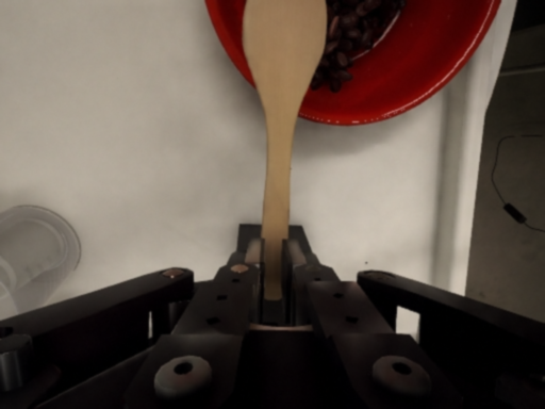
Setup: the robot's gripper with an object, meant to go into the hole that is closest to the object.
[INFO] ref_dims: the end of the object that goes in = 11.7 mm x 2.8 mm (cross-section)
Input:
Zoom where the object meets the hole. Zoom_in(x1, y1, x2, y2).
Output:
zoom_in(160, 180, 330, 350)
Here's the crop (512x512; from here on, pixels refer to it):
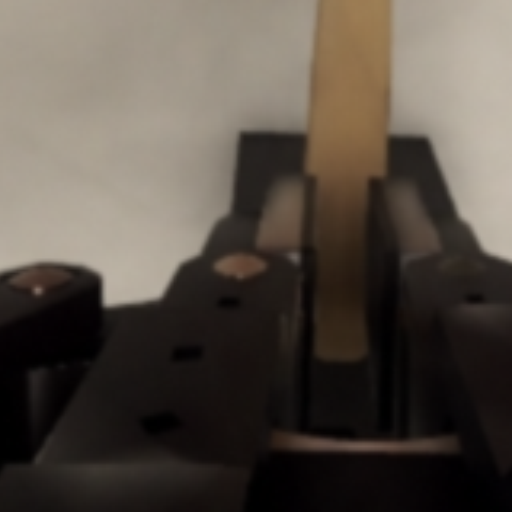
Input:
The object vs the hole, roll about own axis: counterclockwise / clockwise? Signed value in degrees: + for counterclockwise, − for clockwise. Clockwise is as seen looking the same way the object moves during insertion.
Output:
-4
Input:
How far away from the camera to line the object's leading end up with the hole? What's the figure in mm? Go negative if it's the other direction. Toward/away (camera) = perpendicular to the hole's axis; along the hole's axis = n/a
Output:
-5
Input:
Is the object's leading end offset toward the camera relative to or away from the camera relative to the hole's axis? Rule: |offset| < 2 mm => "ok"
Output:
away
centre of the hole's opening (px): (313,436)
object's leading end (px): (338,359)
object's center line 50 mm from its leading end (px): (354,44)
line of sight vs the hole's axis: 51°
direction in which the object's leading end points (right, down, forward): [-0.04, 0.95, 0.29]
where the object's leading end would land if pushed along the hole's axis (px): (335,417)
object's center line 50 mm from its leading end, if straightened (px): (357,46)
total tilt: 1°
